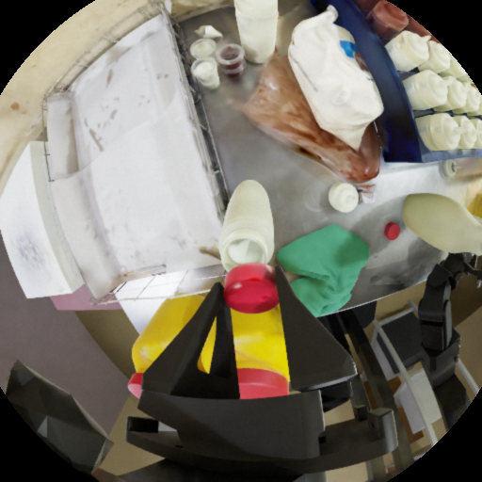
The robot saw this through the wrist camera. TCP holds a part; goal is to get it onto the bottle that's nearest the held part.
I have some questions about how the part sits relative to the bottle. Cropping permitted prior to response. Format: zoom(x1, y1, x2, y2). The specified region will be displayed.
zoom(170, 190, 300, 320)
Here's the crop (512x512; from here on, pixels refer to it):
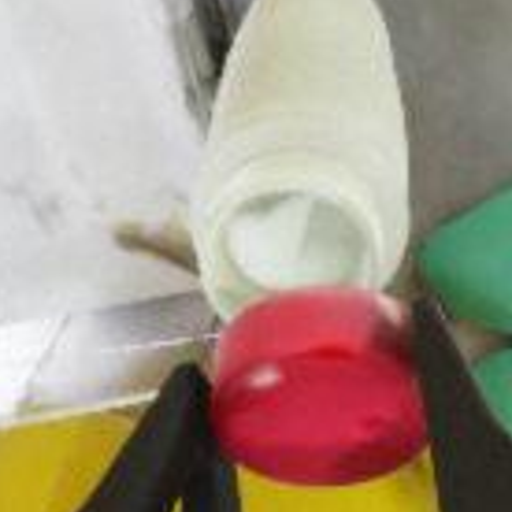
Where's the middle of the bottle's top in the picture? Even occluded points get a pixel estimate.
[288, 267]
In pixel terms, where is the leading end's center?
[324, 365]
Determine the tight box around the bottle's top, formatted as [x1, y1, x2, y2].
[197, 179, 381, 347]
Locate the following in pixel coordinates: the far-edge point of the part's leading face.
[310, 431]
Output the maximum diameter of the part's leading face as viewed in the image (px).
222
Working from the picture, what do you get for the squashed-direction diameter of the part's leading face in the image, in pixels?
147
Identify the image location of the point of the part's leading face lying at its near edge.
[341, 284]
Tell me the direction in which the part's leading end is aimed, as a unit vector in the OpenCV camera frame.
[0.02, -0.59, 0.81]
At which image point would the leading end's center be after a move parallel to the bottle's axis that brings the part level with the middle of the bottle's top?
[327, 339]
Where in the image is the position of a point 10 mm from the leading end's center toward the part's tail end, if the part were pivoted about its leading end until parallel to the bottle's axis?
[322, 398]
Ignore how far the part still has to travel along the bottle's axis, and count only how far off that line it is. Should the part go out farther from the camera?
No
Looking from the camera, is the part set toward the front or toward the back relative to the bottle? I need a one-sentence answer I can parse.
It is set toward the back.
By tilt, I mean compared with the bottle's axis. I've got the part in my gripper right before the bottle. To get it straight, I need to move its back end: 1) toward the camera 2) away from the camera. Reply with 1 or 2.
1
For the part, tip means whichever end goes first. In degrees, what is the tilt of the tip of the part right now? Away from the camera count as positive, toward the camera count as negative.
-16°
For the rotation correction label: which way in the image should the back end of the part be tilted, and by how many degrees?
Left, 6°
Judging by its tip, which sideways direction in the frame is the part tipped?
Left
